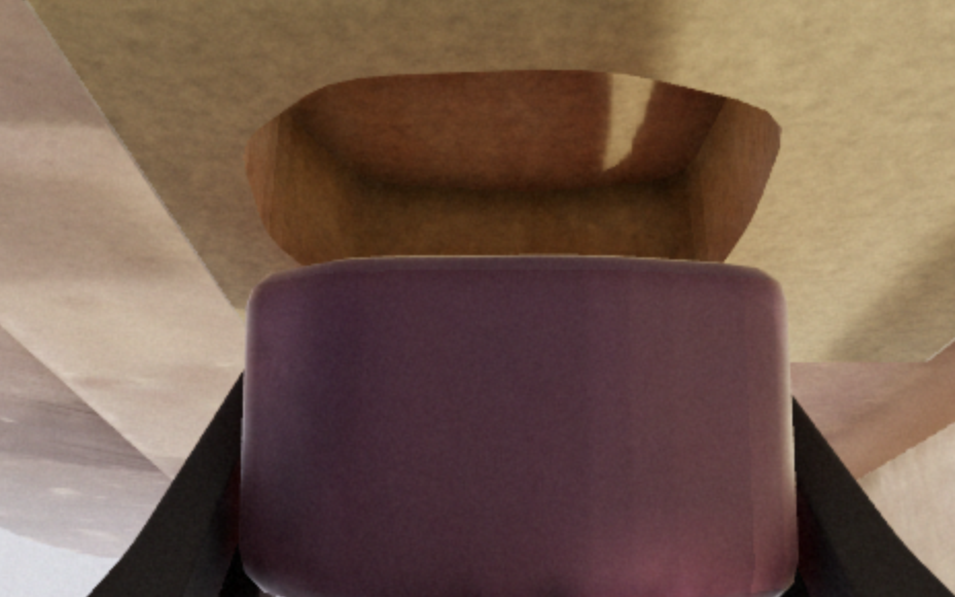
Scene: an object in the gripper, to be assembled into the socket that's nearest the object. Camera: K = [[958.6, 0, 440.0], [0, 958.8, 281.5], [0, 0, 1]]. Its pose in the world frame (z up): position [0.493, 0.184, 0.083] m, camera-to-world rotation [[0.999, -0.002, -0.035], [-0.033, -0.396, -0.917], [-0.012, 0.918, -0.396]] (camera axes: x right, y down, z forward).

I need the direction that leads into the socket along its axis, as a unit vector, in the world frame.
[0.00, 0.00, -1.00]

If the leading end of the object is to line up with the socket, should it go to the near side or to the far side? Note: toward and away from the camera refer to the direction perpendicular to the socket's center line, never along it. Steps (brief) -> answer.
Leading end at [518, 290], socket at [516, 221]
Gap along the axis ≈ 8.2 mm
Pushed straight in, it lands at [517, 234]
Its miss has a component of 13.0 px to the far side
Scale that way ≈ 3.35 px/mm
Offset = 13.0 / 3.35 = 3.9 mm
So: near side

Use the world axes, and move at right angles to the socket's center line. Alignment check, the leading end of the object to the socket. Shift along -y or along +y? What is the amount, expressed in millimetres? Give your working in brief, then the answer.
Move right ≈ -0.1 mm, along [1.00, 0.05, 0.00]
Move to the far side ≈ -3.9 mm, along [0.05, -1.00, 0.00]
y: -0.1 × 0.05 + -3.9 × -1.0 = 3.9 mm
So: +y, 3.9 mm

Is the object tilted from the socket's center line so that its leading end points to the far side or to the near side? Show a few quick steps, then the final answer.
If it were straight, the object would be seen about 67° from end-on
It's seen about 83° from end-on
Its tail end leans 83 - 67 = 16° to the far side, so its leading end points to the near side
So: near side
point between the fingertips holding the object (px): [503, 384]
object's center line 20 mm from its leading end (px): [519, 444]
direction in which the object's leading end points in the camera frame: [0.00, -0.99, 0.13]
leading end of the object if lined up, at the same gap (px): [517, 278]
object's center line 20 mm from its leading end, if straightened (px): [521, 439]
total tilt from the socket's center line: 16°
